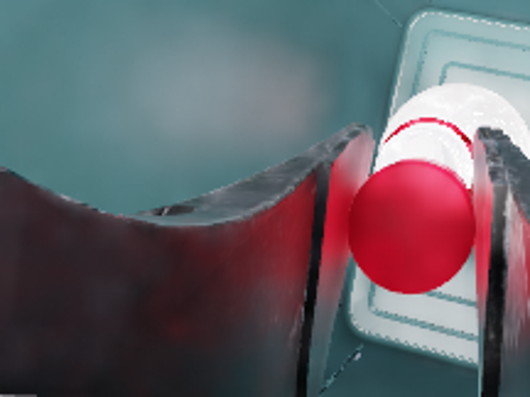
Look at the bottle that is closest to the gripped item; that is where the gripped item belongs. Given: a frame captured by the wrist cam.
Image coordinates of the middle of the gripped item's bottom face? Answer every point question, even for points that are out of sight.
(416, 218)

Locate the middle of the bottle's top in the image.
(417, 173)

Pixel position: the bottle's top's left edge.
(373, 173)

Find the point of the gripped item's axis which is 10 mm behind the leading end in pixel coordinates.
(412, 224)

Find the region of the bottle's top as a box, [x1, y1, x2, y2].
[373, 128, 461, 220]

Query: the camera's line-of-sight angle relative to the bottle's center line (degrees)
13.5°

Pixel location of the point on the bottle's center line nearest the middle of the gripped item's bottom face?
(414, 175)

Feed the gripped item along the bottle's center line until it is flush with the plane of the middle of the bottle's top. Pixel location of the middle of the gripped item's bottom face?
(419, 215)

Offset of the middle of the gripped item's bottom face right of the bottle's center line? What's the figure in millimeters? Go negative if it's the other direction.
0.9

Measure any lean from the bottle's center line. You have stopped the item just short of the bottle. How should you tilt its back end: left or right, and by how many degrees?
Left, 7.1°

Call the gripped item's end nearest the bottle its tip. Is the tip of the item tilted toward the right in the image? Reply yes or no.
no

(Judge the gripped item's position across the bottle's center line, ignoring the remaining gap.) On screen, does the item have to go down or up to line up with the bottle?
Up

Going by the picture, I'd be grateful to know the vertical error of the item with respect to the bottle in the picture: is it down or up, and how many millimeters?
Down, 11.1 mm

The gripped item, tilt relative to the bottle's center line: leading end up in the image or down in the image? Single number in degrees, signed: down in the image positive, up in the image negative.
1.3
